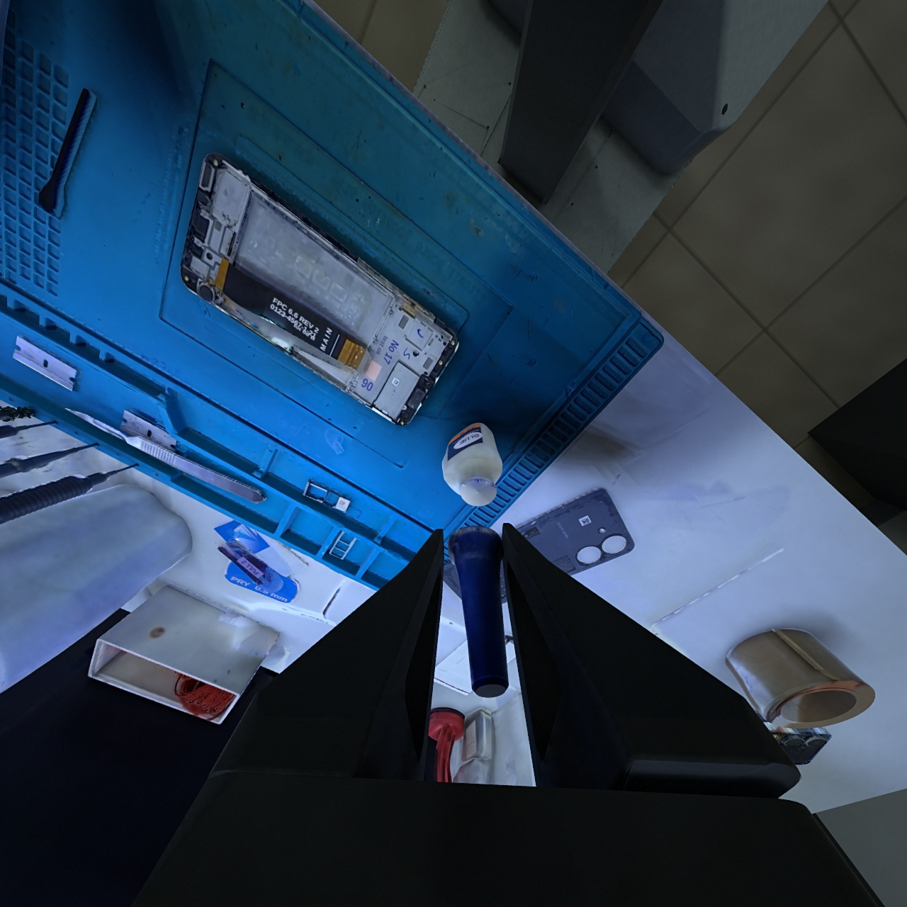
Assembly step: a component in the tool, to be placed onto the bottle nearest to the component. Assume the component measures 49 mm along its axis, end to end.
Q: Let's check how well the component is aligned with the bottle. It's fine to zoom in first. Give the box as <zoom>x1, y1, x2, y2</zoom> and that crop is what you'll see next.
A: <zoom>330, 370, 720, 760</zoom>
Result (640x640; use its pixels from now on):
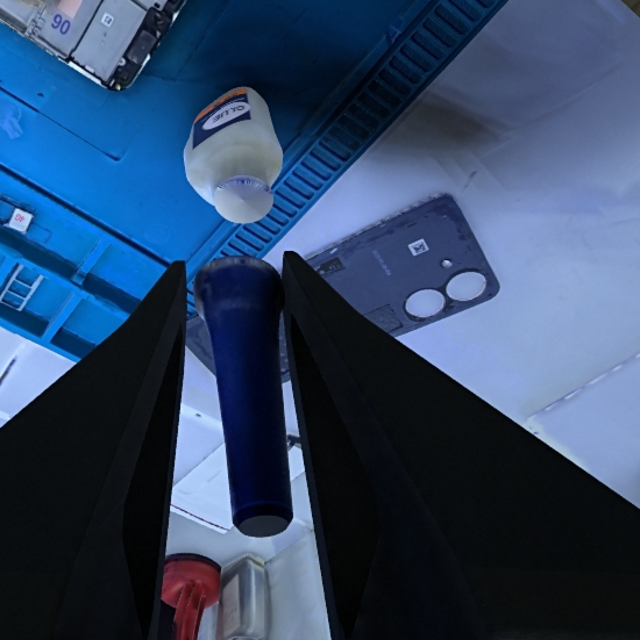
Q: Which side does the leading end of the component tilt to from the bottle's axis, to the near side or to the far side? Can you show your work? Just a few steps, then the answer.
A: If it were straight, the component would be seen about 42° from end-on
It's seen about 48° from end-on
Its rear end leans 48 - 42 = 6° to the far side, so its leading end points to the near side
So: near side
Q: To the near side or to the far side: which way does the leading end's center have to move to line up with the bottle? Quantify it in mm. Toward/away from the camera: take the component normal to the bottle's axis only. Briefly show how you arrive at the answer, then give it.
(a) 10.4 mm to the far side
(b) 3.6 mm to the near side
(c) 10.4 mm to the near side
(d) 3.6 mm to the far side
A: Leading end at [237, 284], bottle at [242, 200]
Gap along the axis ≈ 23.9 mm
Pushed straight on, it lands at [235, 230]
Its miss has a component of 29.2 px to the far side
Scale that way ≈ 2.82 px/mm
Offset = 29.2 / 2.82 = 10.4 mm
So: c
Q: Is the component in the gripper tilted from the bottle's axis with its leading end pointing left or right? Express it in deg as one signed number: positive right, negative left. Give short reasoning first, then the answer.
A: Leading end at [237, 284]
30 mm back along its center line: [251, 405]
If it were straight, that would be at [241, 394]
The difference has a component of 9.5 px right
At about 5.2 px/mm, that's 9.5 / 5.2 = 1.8 mm
Its rear end leans asin(1.8 / 30) = 3° that way, so its leading end points left
So: -3
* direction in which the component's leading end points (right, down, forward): [-0.02, -0.48, 0.88]
